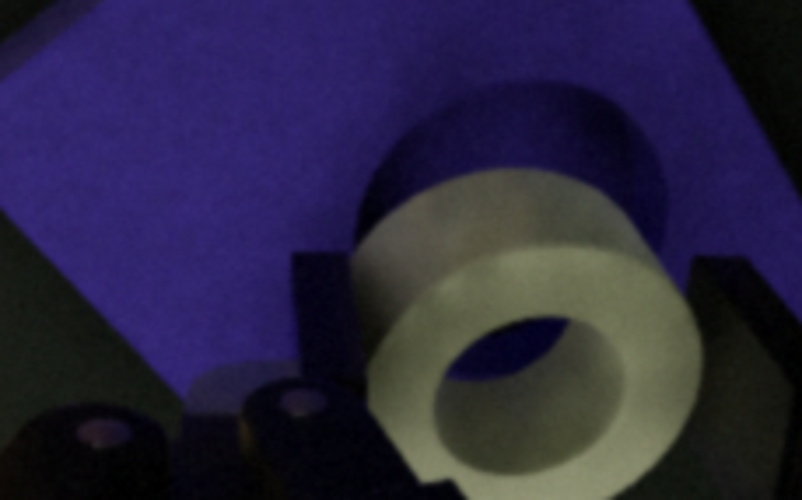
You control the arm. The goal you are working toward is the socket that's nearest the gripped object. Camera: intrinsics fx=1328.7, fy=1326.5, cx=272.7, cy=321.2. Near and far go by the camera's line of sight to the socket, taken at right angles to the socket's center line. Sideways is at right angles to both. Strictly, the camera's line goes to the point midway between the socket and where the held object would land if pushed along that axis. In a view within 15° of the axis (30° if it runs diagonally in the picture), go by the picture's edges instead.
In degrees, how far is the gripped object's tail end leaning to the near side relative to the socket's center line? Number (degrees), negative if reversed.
-5
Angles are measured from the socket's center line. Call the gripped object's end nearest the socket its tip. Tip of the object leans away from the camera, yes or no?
No
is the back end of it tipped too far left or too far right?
left
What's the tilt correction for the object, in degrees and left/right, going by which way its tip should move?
4° left
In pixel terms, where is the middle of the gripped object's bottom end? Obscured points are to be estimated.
(488, 310)
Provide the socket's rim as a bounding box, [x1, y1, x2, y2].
[354, 78, 667, 375]
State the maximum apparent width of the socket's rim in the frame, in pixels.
328 px
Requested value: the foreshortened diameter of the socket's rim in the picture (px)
280 px
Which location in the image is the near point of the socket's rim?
(429, 112)
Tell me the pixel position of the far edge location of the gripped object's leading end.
(560, 409)
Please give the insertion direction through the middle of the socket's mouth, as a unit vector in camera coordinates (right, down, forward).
[-0.15, -0.46, 0.87]
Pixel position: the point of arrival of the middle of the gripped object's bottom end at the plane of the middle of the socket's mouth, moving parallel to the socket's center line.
(460, 266)
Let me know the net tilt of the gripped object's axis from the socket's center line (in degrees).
6°
